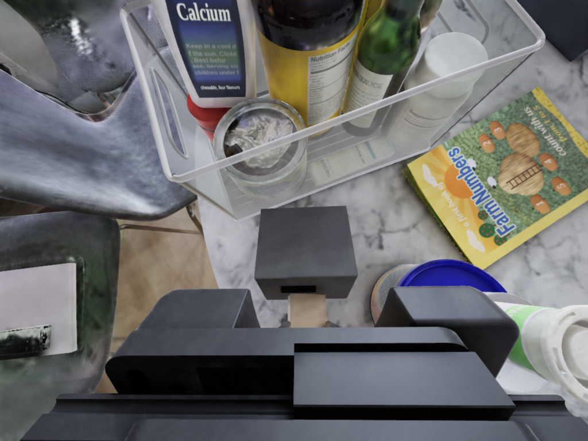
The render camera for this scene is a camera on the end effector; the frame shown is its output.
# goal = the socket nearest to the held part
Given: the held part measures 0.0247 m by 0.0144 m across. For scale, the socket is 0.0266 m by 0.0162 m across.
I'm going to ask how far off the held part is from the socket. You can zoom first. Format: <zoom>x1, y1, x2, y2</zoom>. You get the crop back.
<zoom>250, 250, 360, 360</zoom>
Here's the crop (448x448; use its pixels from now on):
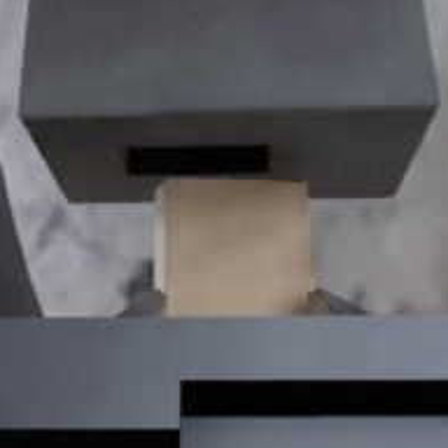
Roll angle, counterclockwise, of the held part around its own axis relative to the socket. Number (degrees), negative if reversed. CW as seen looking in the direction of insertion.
-12
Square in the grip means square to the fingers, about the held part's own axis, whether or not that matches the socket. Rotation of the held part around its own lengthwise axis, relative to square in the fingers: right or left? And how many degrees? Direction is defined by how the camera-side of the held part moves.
right, 10°
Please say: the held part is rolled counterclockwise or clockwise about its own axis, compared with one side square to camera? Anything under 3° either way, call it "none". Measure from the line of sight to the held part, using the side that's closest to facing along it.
clockwise
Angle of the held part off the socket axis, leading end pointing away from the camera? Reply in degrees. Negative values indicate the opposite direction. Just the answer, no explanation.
-8
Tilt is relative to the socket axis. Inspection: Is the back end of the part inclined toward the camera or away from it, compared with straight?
The back end is inclined 8° away from the camera.
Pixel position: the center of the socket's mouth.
[195, 161]
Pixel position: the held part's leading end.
[229, 185]
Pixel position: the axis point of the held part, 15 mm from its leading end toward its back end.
[231, 277]
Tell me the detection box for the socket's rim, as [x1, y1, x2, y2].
[116, 144, 271, 176]
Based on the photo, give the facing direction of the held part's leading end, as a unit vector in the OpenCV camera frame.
[-0.01, -0.90, 0.44]
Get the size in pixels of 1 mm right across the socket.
5.6
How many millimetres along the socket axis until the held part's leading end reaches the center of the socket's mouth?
4.2 mm
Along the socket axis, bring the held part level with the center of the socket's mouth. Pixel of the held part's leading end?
[228, 161]
